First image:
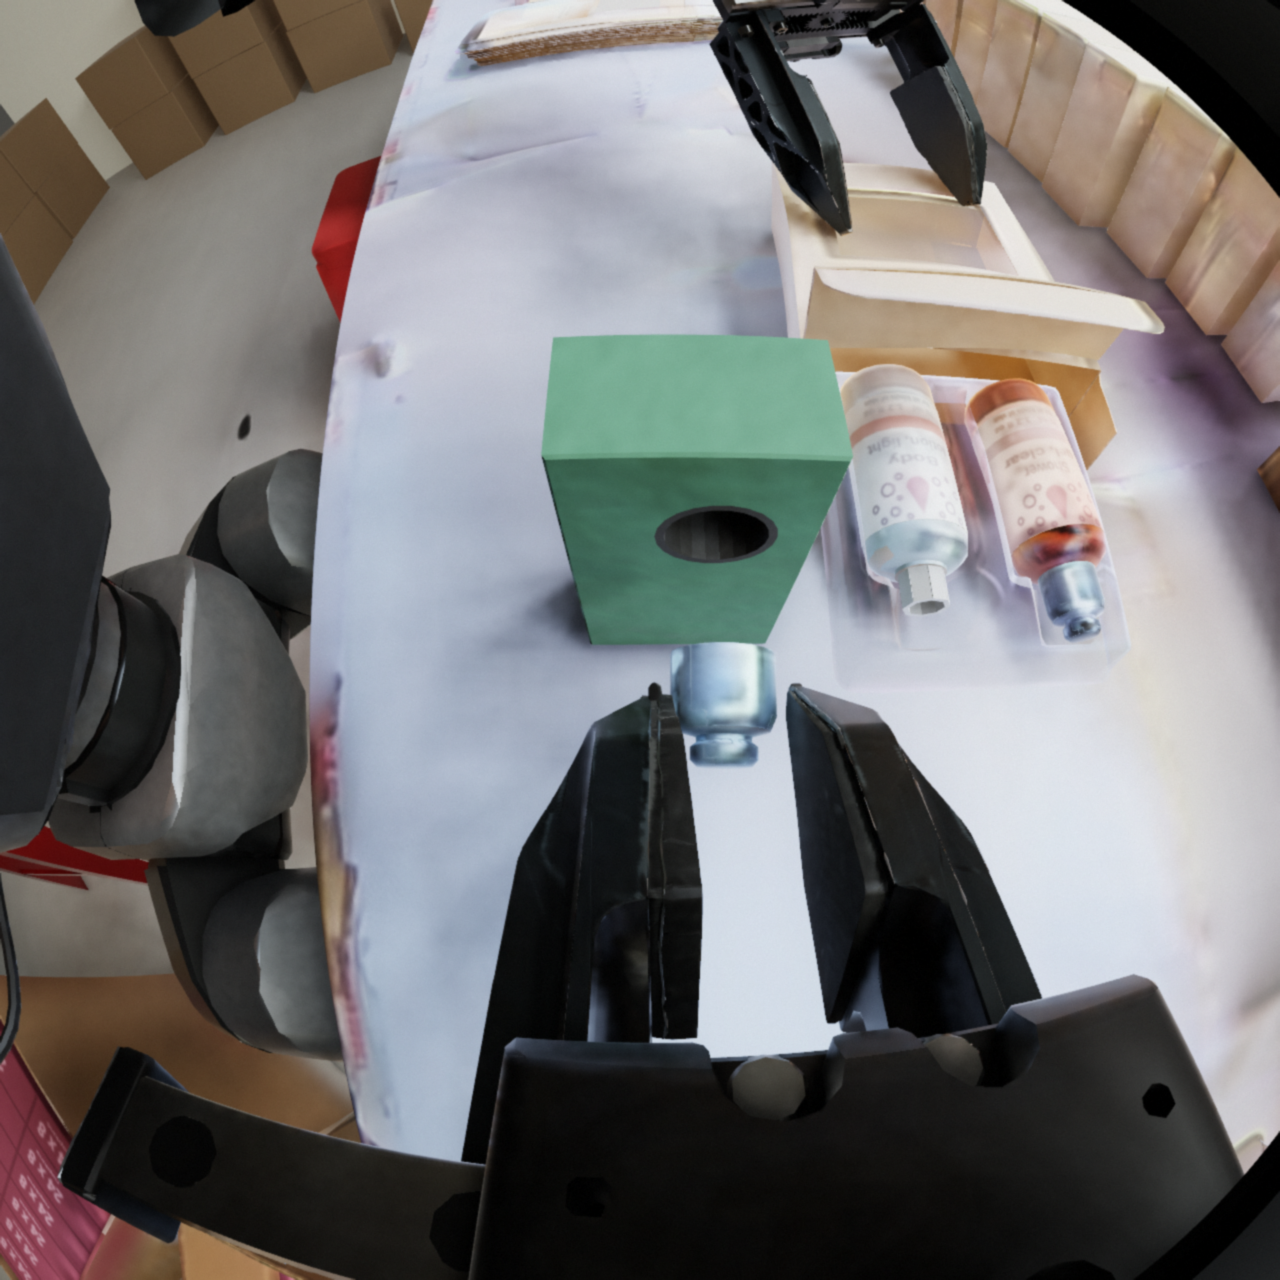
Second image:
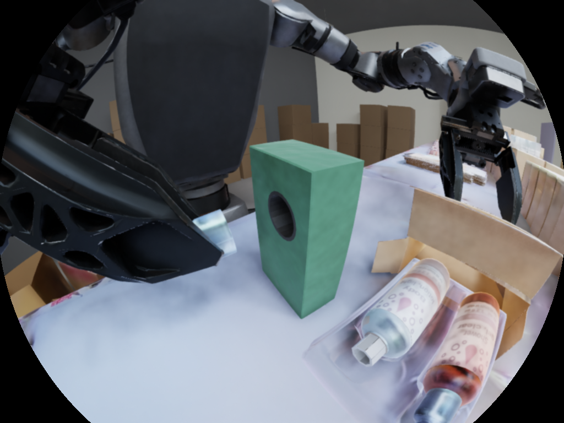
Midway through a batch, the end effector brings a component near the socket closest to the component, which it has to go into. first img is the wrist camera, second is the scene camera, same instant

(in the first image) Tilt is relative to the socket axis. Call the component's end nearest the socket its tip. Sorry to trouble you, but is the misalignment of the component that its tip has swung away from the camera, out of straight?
No
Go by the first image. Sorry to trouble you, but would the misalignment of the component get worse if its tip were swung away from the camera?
No
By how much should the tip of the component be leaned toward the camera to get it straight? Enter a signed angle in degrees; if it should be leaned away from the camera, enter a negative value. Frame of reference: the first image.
-3.9°
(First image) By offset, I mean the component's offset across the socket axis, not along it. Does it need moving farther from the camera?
Yes.
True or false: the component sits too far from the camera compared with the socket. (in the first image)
False
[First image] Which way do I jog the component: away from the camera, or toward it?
away
